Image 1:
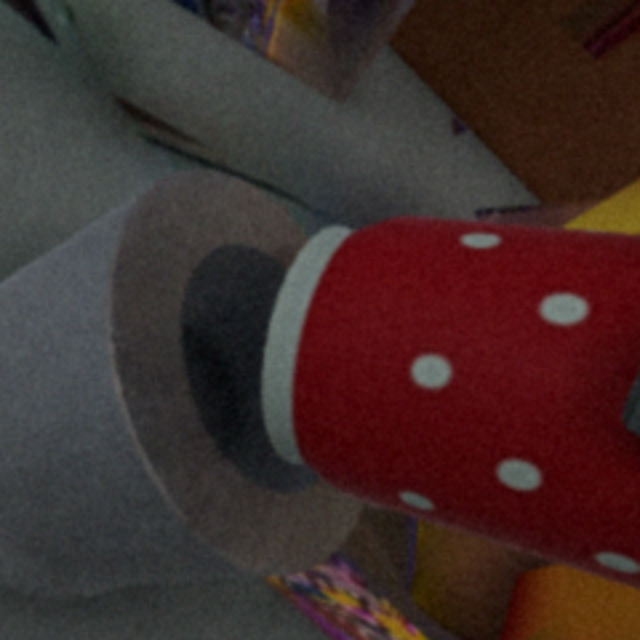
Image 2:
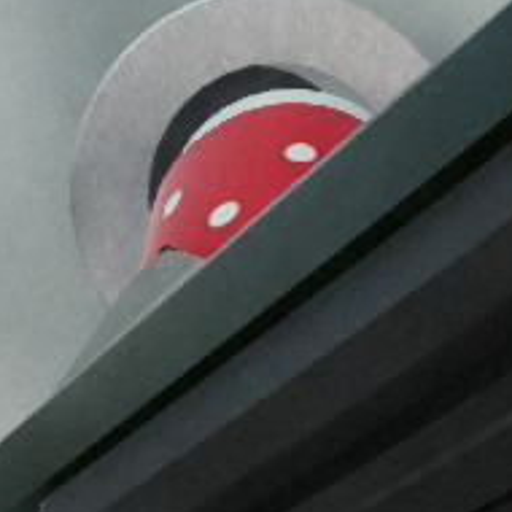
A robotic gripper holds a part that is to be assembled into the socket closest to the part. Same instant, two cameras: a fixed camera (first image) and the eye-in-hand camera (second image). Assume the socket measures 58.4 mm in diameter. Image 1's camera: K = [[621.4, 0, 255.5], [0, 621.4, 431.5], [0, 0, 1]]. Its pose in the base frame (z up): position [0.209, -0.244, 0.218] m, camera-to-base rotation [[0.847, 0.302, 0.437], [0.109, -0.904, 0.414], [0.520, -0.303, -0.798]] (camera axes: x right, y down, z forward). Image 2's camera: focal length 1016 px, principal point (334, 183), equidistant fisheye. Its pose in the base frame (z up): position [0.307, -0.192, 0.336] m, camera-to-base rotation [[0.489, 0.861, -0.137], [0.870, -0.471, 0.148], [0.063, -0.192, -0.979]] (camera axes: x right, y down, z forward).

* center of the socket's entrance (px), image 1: (273, 367)
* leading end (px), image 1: (323, 349)
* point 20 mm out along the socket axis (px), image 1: (347, 343)
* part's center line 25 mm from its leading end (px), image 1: (435, 372)
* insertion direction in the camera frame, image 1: [-0.77, 0.19, 0.61]
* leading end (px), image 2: (292, 199)
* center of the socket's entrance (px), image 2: (277, 192)
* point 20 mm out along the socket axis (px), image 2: (293, 202)
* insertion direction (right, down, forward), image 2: [-0.22, -0.10, 0.97]
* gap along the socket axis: 13.6 mm
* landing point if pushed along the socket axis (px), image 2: (282, 192)
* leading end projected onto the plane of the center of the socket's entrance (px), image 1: (274, 365)
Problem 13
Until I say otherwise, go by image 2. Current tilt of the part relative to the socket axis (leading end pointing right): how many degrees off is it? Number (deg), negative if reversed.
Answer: 9
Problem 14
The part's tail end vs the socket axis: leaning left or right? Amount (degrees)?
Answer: 9 degrees left
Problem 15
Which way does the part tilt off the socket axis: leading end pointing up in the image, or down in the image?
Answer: up
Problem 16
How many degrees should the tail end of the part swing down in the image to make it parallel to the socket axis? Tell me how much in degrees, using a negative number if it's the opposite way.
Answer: -25
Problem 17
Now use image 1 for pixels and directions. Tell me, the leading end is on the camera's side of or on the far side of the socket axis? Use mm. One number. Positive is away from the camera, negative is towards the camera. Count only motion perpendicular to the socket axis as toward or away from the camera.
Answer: 0.9
